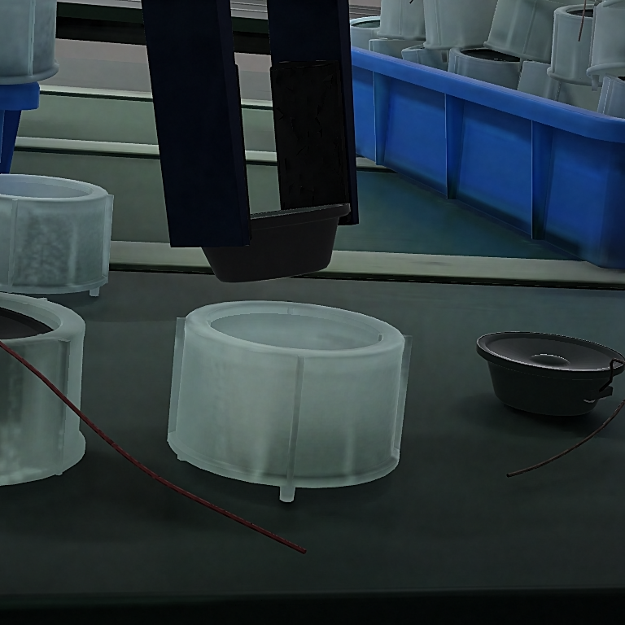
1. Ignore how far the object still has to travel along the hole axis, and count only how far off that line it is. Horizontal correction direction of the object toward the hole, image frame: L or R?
R
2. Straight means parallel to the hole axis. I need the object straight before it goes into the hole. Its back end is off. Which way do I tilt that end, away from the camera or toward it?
Toward the camera.
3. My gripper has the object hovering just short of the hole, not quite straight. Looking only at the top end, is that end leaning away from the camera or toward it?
Away from the camera.
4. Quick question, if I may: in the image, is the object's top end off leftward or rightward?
It is off 13° leftward.
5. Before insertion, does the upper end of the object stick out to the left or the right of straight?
left
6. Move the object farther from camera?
No
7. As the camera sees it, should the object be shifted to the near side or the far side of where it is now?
the near side
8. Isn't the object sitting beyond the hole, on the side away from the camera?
Yes
